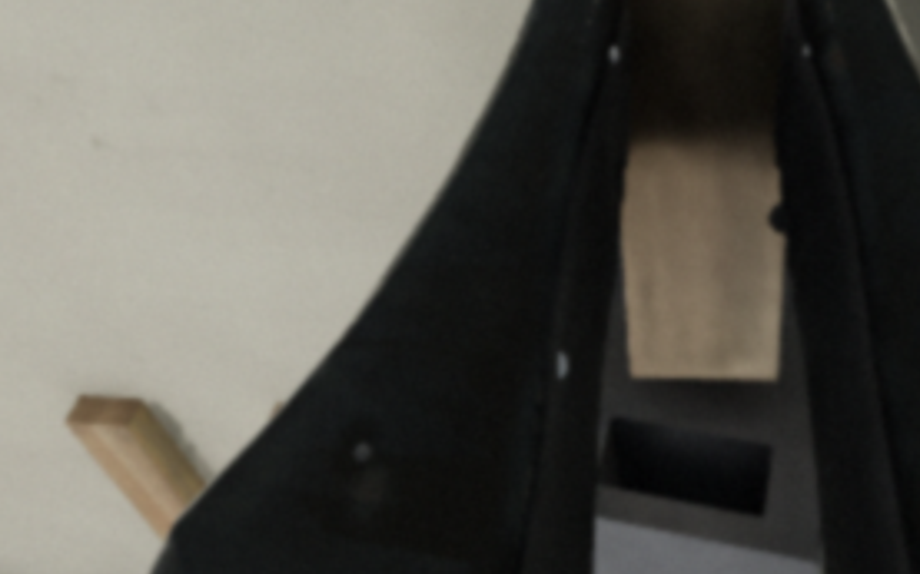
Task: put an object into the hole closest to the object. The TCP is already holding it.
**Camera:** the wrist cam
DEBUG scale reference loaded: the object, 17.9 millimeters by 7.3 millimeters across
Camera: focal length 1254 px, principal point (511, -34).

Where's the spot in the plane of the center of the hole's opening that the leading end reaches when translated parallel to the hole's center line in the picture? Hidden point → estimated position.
(704, 377)

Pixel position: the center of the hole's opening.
(684, 464)

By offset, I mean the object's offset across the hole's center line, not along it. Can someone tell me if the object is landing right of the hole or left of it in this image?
It's landing right of it.

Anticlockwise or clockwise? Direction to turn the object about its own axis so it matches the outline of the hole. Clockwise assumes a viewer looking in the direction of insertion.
clockwise

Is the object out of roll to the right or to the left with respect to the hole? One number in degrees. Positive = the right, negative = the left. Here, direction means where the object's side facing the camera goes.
11

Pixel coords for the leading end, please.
(703, 354)

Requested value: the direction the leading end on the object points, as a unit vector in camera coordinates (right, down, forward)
[0.10, 0.79, 0.60]

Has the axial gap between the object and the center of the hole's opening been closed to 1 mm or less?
no

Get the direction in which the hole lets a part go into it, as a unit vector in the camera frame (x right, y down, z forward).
[0.12, 0.79, 0.60]

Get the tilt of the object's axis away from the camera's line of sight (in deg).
35°

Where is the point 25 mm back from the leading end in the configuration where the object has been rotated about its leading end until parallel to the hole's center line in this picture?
(697, 220)

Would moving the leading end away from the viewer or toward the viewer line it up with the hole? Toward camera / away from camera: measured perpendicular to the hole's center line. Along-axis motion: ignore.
toward

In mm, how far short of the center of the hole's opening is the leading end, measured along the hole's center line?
4.8 mm

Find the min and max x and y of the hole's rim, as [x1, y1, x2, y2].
[594, 416, 773, 518]

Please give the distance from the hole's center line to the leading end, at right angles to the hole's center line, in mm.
12.4 mm
